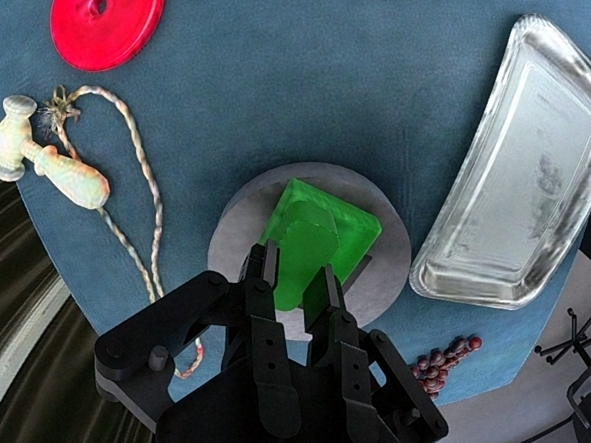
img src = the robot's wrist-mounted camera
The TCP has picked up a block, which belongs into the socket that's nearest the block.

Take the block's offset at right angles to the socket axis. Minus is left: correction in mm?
-4 mm
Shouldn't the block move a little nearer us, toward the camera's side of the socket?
No
